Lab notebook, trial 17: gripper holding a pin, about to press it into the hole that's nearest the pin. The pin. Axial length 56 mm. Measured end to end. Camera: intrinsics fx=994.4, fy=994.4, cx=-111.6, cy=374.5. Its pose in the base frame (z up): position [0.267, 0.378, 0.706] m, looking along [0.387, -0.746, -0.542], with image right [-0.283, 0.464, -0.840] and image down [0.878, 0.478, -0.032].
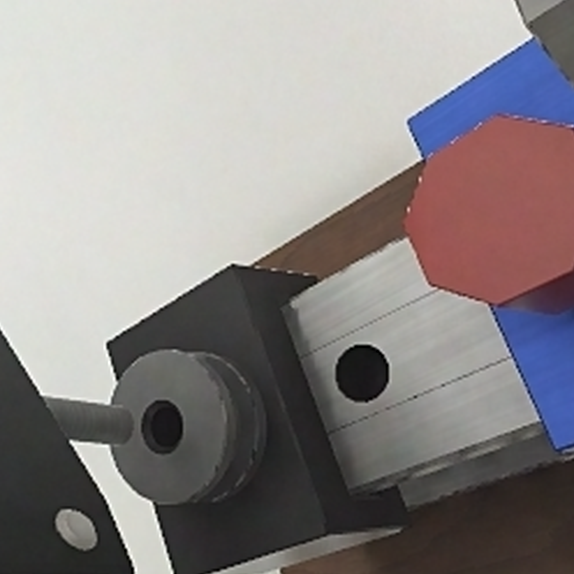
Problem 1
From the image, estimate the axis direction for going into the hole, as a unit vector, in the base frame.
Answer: [0.00, 0.00, -1.00]

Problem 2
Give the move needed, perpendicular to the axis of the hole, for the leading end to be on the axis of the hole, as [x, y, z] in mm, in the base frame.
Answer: [0.2, -0.3, 0.0]

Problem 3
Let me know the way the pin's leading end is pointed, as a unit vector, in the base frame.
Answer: [0.04, 0.10, -0.99]

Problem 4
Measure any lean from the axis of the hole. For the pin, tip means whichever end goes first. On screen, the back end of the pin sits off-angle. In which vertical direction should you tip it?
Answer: Down

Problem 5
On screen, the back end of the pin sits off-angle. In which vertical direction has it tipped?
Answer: Up

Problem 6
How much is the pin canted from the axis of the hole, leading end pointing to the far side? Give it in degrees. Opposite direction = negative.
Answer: -4

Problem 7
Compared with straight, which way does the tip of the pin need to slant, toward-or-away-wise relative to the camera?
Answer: Away from the camera

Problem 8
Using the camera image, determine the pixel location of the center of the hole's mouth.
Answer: [162, 427]

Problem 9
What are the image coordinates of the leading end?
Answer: [124, 426]

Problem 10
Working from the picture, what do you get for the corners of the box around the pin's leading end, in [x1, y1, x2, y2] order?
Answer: [110, 406, 138, 446]

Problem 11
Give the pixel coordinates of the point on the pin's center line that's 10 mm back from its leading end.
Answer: [72, 420]

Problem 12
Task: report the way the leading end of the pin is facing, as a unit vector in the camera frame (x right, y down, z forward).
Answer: [0.87, 0.12, 0.48]

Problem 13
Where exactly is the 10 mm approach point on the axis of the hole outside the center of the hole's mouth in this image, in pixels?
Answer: [116, 426]

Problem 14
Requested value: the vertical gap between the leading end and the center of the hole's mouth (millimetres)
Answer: 8.6 mm

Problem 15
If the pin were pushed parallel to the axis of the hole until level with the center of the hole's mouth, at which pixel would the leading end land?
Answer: [163, 426]

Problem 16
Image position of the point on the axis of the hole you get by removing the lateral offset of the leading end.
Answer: [122, 426]
